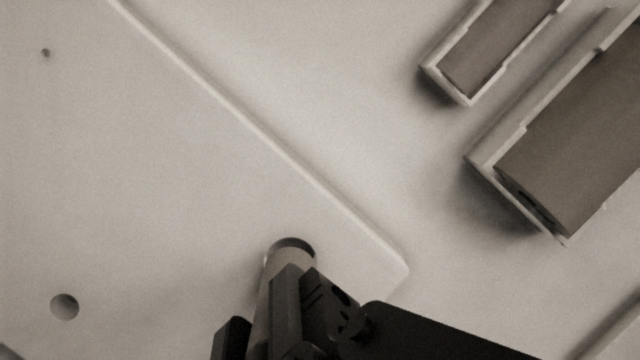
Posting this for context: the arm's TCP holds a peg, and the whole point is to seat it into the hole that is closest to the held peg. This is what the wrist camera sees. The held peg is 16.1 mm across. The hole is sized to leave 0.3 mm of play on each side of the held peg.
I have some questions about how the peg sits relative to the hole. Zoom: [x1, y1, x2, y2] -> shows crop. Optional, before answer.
[230, 200, 350, 320]
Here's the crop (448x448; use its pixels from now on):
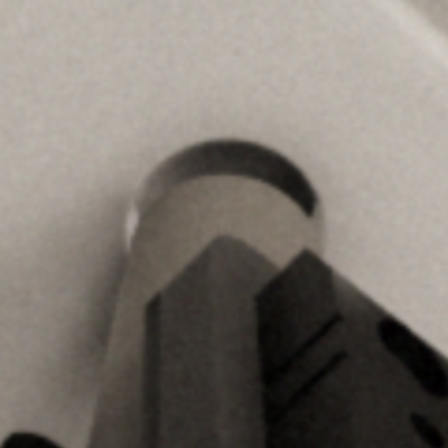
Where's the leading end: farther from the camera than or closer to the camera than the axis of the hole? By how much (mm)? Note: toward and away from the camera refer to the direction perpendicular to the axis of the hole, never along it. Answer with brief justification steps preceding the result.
Leading end at (225, 259), hole at (226, 235)
Gap along the axis ≈ 5.1 mm
Pushed straight in, it lands at (225, 239)
Its miss has a component of 3.6 px farther from the camera
Scale that way ≈ 11.2 px/mm
Offset = 3.6 / 11.2 = 0.3 mm
Answer: Farther, 0.3 mm
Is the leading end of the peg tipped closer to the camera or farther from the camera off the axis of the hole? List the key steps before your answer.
If it were straight, the peg would be seen about 20° from end-on
It's seen about 28° from end-on
Its back end leans 28 - 20 = 8° farther from the camera, so its leading end points closer to the camera
Answer: Closer
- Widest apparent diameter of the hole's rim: 198 px
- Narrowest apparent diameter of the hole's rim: 187 px
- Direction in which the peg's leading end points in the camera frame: [0.02, -0.34, 0.94]
